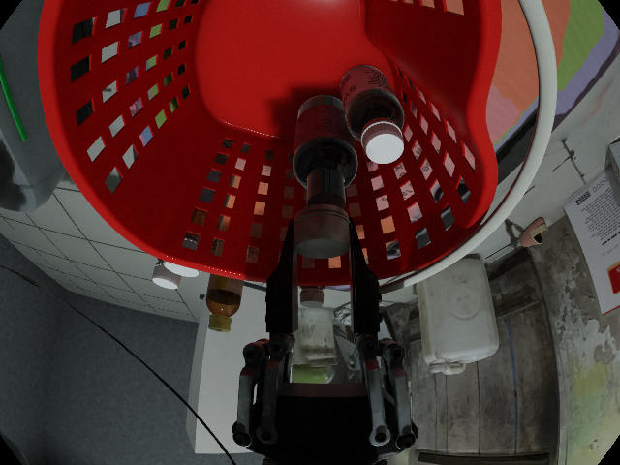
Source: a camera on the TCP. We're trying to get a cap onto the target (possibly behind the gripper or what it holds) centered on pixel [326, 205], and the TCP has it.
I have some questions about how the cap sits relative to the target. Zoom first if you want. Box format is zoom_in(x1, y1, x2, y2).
zoom_in(280, 160, 390, 270)
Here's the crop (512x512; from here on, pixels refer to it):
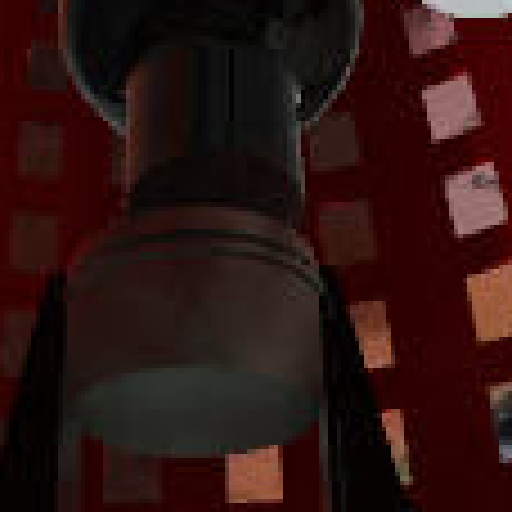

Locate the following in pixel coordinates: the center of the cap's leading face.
(193, 267)

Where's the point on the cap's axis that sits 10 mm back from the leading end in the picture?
(195, 344)

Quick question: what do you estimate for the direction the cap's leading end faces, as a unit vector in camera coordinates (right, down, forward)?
[0.01, -0.90, 0.43]

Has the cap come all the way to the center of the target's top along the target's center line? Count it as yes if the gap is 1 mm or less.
no

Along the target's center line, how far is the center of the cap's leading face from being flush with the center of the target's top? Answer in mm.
7 mm

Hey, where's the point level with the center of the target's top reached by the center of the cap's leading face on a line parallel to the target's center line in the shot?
(193, 220)

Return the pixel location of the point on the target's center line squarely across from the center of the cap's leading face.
(215, 259)

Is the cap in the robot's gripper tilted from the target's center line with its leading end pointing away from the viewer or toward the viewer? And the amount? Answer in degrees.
8° toward

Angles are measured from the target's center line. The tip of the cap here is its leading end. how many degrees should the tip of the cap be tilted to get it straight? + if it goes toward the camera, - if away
-8°

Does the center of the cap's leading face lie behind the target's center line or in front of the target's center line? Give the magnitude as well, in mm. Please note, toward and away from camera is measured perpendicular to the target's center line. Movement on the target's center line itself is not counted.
2 mm behind

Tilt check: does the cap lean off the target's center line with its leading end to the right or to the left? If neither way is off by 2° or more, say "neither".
neither
